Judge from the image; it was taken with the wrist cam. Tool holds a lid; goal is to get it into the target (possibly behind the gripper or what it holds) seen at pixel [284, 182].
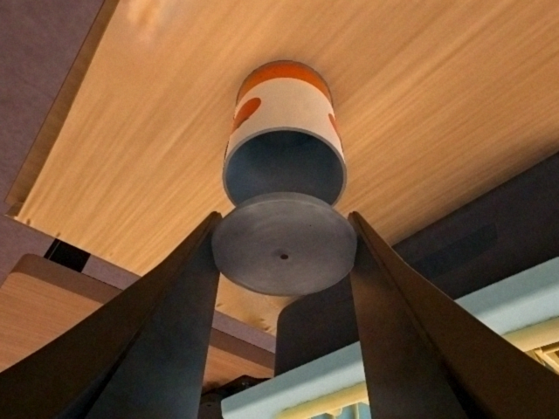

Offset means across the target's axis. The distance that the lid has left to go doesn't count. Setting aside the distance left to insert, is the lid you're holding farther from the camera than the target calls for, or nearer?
Farther
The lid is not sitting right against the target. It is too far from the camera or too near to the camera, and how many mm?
Too far from the camera, by 8 mm.
